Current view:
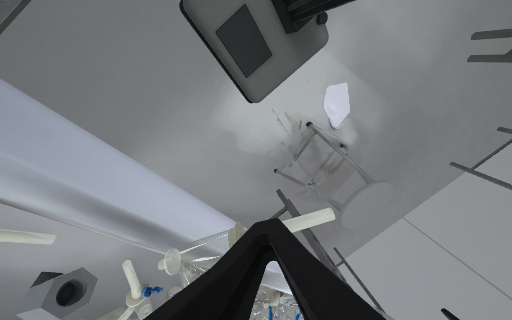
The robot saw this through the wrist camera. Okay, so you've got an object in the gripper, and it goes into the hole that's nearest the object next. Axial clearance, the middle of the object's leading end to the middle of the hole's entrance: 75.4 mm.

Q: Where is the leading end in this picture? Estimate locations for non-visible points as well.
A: [160, 264]
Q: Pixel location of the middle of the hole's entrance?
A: [72, 291]
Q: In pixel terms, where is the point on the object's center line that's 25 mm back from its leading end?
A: [202, 252]
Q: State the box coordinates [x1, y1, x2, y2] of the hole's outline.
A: [55, 277, 87, 306]
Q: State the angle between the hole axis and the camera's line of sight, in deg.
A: 21.3
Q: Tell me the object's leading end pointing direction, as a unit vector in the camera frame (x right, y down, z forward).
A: [-0.94, 0.32, 0.08]
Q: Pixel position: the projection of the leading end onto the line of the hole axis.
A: [149, 268]
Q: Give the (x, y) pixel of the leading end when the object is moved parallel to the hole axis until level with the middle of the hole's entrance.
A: [85, 287]
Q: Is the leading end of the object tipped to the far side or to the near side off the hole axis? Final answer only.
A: near side
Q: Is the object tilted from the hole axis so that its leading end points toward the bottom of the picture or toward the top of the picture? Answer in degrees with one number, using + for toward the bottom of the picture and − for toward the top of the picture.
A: 0.1
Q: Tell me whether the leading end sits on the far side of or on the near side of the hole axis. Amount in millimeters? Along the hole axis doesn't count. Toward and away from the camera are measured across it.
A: 6 mm to the far side
